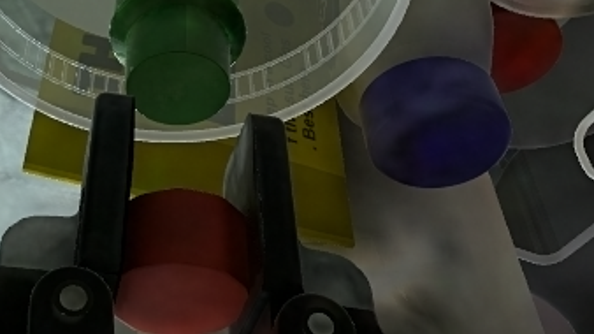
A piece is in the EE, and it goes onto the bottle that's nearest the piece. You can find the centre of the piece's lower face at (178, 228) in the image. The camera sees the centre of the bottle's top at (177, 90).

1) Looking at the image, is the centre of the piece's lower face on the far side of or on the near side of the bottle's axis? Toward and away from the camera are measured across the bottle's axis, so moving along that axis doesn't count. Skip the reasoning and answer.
far side
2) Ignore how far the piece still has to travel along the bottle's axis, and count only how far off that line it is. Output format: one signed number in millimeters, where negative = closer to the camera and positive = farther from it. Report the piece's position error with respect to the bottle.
7.4
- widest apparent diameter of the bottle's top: 106 px
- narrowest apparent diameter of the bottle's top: 74 px
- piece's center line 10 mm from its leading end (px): (178, 278)
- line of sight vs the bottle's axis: 46°
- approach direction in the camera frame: [0.02, -0.66, 0.75]
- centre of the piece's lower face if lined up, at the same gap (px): (176, 202)
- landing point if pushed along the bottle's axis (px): (179, 116)
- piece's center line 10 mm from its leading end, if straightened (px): (178, 278)
